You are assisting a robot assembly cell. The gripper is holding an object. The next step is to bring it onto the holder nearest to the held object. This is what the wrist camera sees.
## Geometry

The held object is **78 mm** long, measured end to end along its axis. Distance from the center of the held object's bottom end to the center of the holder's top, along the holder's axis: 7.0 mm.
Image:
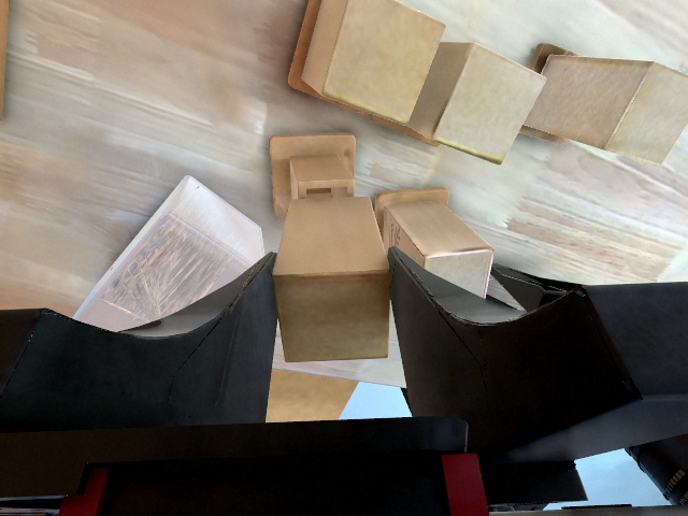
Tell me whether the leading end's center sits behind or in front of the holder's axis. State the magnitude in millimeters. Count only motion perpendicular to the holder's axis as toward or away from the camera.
behind, 13.2 mm
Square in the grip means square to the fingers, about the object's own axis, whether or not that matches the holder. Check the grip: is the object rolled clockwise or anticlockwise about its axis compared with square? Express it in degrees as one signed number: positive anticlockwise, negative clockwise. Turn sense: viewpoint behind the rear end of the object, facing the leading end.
0
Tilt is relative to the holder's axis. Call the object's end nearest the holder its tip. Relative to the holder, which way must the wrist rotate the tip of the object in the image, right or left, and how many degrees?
Left, 8 degrees
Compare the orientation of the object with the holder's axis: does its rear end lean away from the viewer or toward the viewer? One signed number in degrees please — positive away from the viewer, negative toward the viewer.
-5
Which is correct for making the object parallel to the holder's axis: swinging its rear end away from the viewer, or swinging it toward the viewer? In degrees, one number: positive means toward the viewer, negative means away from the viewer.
-5
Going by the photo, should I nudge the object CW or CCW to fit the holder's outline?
Nudge it 3° CW.
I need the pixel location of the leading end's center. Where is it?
[332, 233]
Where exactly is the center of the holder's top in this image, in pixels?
[326, 206]
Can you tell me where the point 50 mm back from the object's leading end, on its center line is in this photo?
[333, 281]
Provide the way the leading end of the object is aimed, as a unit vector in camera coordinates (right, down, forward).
[-0.04, -0.47, 0.88]
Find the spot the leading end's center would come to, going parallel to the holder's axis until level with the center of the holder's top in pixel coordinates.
[330, 228]
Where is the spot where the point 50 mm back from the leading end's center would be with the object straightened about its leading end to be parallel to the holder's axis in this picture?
[351, 282]
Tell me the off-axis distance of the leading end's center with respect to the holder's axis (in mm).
13.5 mm
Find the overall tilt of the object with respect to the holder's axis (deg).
10 deg
